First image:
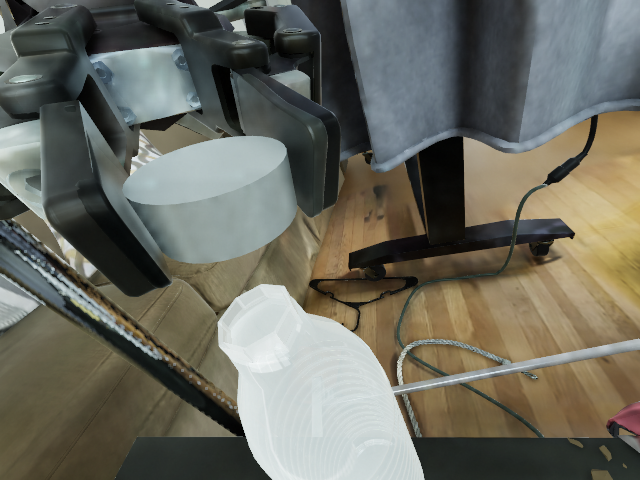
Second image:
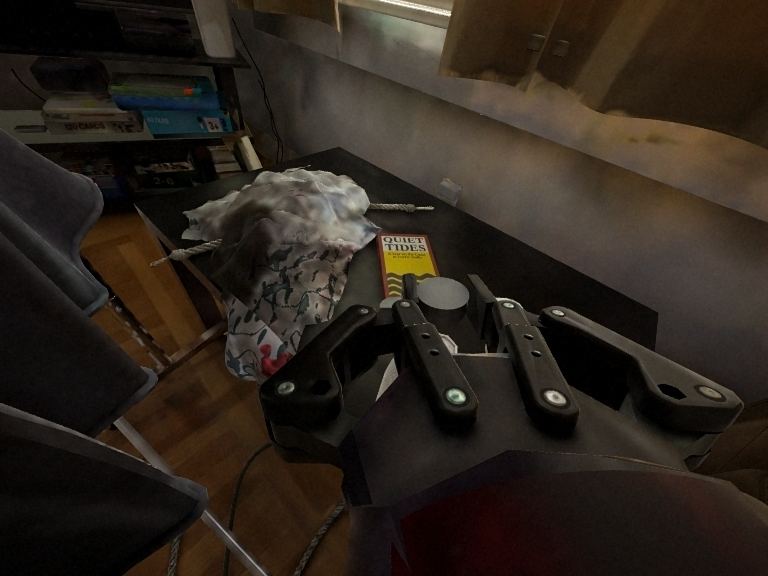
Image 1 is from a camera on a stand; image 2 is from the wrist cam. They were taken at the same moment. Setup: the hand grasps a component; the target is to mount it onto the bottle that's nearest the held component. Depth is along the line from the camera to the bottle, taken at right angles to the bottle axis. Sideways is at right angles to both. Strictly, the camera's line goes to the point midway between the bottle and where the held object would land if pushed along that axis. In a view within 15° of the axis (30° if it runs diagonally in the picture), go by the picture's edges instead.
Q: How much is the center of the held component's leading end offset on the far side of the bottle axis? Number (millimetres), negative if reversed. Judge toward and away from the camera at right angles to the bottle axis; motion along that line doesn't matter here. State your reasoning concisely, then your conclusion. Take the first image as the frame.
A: The first image: leading end at (230, 215), bottle at (253, 314)
The second image: leading end at (440, 307), bottle at (440, 347)
Let g be the gap along the axis, d the offset away from the first image's camera, and s the offset to the right in the first image
s ≈ 8.9 mm
In the first image it looks 19.9 mm out along the axis: 0.77 g + 0.64 d - 0.04 s = 19.9
In the second image it looks 20.3 mm out along the axis: 0.59 g - 0.69 d - 0.43 s = 20.3
Solving: g = 32.4 mm, d = -7.3 mm
Answer: -7.3
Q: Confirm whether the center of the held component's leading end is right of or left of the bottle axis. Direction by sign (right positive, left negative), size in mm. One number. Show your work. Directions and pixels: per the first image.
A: Leading end at (230, 215), bottle at (253, 314)
Gap along the axis ≈ 32.6 mm
Pushed straight on, it lands at (288, 308)
Its miss has a component of 31.8 px right
Scale that way ≈ 3.58 px/mm
Offset = 31.8 / 3.58 = 8.9 mm
Answer: +8.9
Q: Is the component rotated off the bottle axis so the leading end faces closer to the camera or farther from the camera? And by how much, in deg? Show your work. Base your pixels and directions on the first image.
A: If it were straight, the component would be seen about 70° from end-on
It's seen about 61° from end-on
Its upper end leans 70 - 61 = 9° closer to the camera, so its leading end points farther from the camera
Answer: Farther, 9°
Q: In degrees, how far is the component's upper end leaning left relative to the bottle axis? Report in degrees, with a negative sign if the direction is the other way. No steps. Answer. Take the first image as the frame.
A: -8
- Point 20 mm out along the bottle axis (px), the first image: (217, 266)
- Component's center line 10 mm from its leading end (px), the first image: (213, 172)
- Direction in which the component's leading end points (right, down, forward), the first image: [0.11, 0.77, 0.63]
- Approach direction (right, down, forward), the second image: [-0.14, 0.67, 0.73]
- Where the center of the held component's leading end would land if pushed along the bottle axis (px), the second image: (426, 337)
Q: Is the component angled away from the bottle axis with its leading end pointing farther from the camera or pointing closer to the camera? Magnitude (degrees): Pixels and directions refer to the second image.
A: Closer, 5°
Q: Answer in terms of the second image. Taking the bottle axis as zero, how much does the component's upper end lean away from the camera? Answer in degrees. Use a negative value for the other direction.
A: +5
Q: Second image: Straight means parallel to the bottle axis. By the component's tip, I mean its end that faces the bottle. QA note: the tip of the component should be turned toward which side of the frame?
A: Left
